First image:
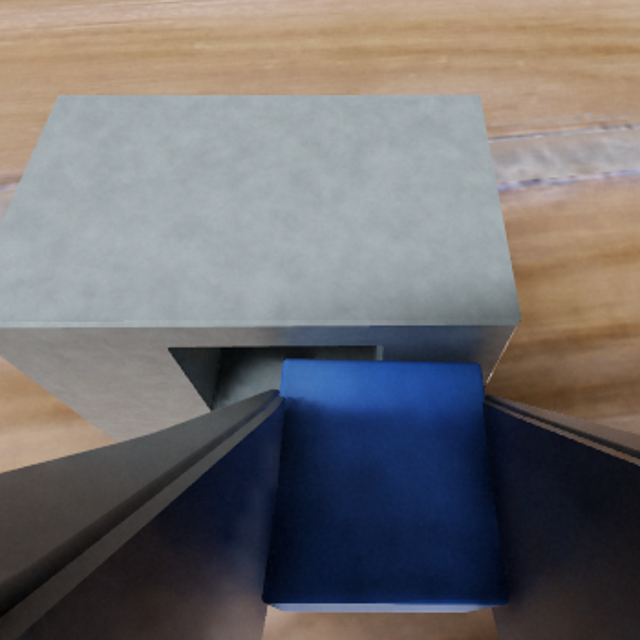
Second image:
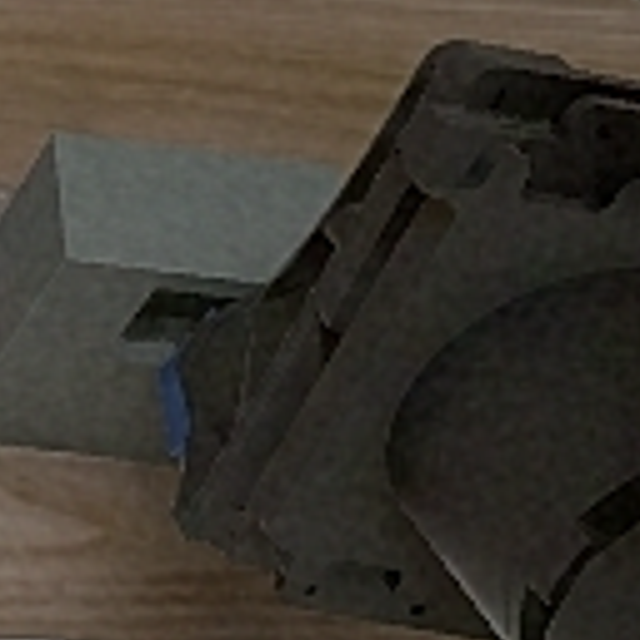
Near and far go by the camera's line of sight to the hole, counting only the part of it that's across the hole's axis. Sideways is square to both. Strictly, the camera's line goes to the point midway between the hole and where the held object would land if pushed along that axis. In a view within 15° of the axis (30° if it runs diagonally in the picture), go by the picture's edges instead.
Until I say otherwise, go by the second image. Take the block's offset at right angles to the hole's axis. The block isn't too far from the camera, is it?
Yes, it is.
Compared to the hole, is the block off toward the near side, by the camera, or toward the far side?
Toward the far side, 8.3 mm.
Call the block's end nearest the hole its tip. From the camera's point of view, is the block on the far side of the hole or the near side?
The far side
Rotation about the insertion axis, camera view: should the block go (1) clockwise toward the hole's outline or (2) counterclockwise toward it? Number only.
2
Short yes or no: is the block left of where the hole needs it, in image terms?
No
